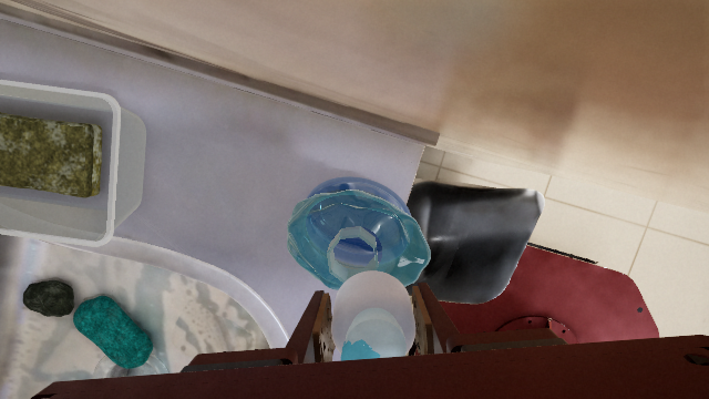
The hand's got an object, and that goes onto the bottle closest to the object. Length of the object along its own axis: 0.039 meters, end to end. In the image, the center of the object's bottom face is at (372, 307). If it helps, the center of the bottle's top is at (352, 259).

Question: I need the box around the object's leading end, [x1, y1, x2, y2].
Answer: [334, 270, 410, 343]

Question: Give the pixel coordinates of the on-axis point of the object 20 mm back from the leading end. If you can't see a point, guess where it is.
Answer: (373, 329)

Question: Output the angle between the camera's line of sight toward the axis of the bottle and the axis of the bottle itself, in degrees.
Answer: 15

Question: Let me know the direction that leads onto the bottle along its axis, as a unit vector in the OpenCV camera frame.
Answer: [0.03, -0.14, 0.99]

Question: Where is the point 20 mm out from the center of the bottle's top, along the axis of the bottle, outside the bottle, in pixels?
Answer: (351, 272)

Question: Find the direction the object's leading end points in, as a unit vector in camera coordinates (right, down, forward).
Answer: [0.02, -0.17, 0.99]

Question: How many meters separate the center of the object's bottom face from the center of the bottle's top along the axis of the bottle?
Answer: 0.0348 m

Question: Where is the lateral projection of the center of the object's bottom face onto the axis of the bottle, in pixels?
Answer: (349, 282)

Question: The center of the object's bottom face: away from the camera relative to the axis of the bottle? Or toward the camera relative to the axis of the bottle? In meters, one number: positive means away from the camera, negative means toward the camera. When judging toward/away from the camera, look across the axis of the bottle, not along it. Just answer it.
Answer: 0.0099

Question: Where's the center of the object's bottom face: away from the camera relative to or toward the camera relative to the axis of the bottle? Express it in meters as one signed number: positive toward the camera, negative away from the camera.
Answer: -0.0099

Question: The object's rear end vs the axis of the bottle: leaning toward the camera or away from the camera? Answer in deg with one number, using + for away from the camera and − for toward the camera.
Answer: 2
